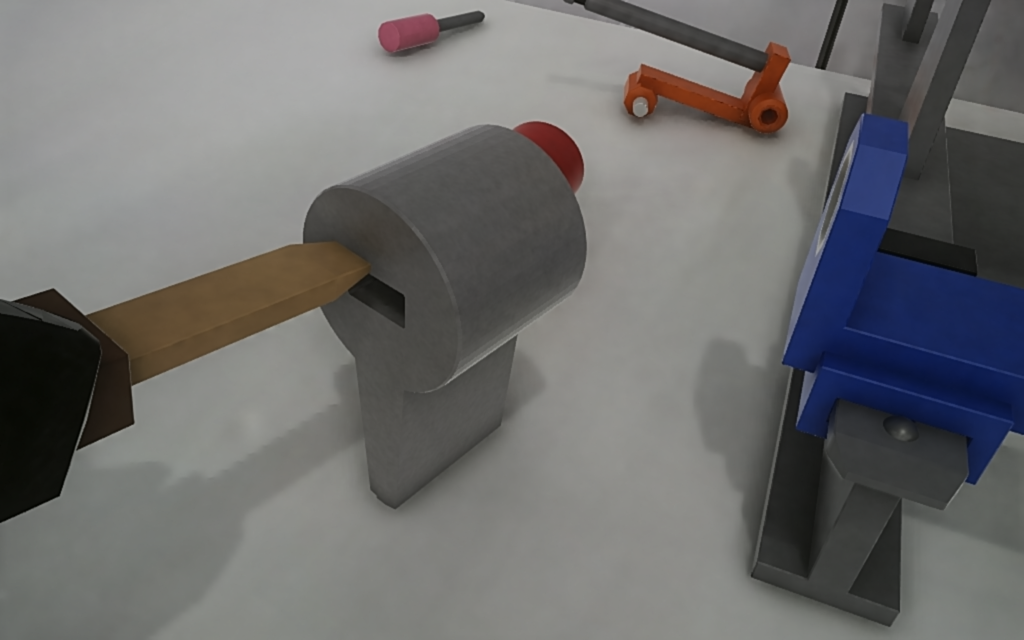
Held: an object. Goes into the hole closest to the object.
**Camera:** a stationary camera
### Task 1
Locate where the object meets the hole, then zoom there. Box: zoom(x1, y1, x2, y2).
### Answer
zoom(70, 60, 490, 480)
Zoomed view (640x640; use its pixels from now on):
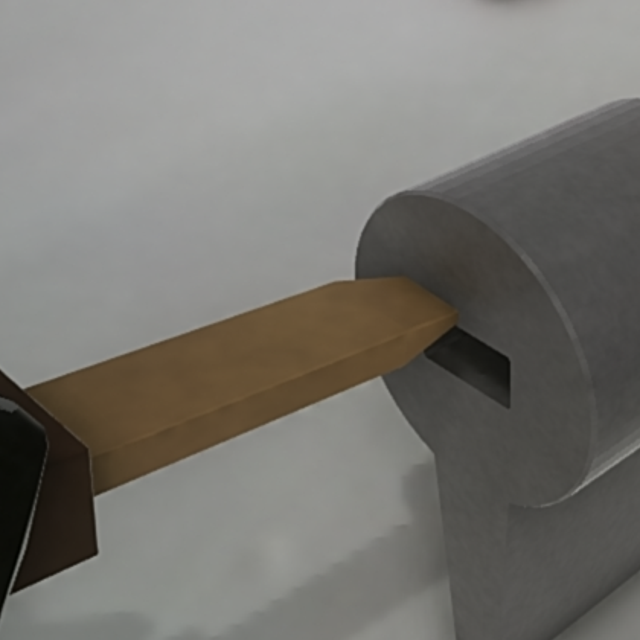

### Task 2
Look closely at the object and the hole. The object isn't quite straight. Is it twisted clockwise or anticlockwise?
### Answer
clockwise

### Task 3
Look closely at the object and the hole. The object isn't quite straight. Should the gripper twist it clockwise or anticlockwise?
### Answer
anticlockwise

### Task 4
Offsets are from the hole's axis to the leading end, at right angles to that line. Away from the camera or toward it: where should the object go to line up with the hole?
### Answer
Away from it

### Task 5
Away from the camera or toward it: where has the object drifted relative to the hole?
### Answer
Toward it

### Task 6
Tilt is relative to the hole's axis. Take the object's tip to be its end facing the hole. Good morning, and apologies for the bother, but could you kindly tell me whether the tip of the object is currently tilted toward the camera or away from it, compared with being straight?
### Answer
Away

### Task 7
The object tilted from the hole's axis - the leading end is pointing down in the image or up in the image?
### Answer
down

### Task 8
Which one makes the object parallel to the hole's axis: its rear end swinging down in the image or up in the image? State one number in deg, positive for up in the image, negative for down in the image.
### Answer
-4.6
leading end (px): (432, 299)
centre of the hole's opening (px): (465, 357)
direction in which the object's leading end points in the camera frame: [0.62, -0.34, 0.70]
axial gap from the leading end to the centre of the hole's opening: 2.2 mm
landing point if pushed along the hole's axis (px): (446, 291)
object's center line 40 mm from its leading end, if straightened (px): (102, 466)
